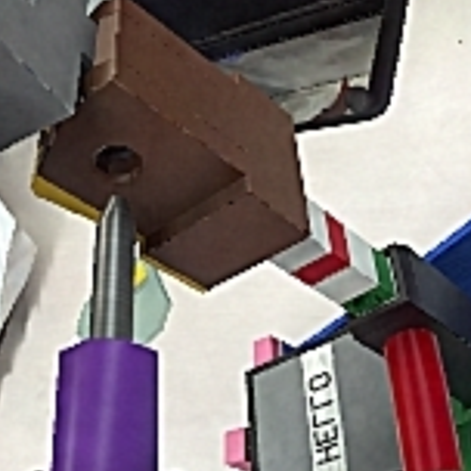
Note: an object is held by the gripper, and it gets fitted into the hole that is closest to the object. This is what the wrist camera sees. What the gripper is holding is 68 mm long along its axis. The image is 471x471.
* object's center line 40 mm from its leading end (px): (107, 419)

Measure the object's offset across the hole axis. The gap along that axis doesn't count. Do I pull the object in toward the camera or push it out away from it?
Pull it in toward the camera, 7 mm.

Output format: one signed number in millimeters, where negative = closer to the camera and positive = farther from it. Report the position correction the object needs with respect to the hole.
-7

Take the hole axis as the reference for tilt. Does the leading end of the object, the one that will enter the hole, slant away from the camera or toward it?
toward
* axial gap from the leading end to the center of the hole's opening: 3 mm
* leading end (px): (117, 200)
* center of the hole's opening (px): (116, 163)
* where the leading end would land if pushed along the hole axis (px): (117, 188)
